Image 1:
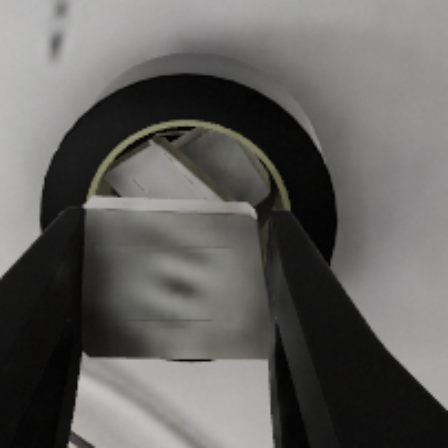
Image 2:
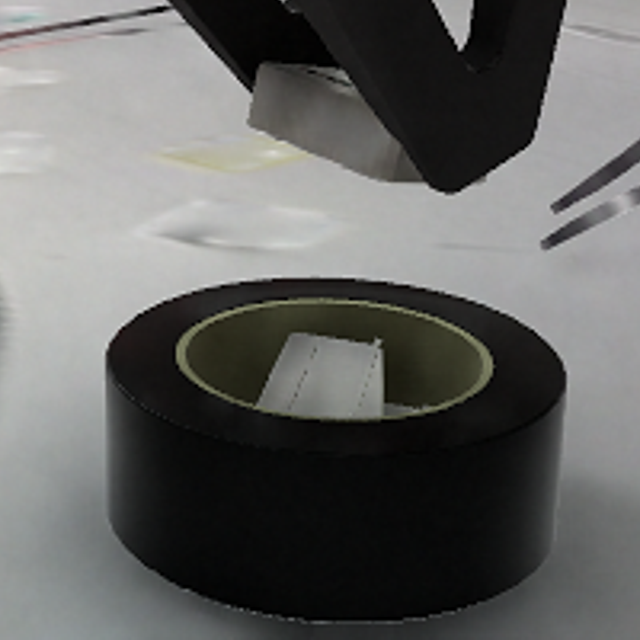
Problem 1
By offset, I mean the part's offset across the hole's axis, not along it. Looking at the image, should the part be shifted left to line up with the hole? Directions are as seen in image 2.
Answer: Yes

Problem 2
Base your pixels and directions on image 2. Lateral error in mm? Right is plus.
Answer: 4 mm

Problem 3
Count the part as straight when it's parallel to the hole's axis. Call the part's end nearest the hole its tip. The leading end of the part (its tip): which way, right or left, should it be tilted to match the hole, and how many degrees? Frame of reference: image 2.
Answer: Right, 10°

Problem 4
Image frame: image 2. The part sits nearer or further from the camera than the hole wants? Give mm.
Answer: Further, 3 mm.

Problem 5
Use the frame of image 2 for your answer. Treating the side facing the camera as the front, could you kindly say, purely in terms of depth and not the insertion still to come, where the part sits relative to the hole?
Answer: Behind it

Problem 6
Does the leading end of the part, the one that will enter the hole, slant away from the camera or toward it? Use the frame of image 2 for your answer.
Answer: toward

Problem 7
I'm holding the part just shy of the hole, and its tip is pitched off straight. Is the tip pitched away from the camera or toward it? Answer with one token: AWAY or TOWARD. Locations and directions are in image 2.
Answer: TOWARD

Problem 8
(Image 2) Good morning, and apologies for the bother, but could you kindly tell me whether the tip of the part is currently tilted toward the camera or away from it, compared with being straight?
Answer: Toward
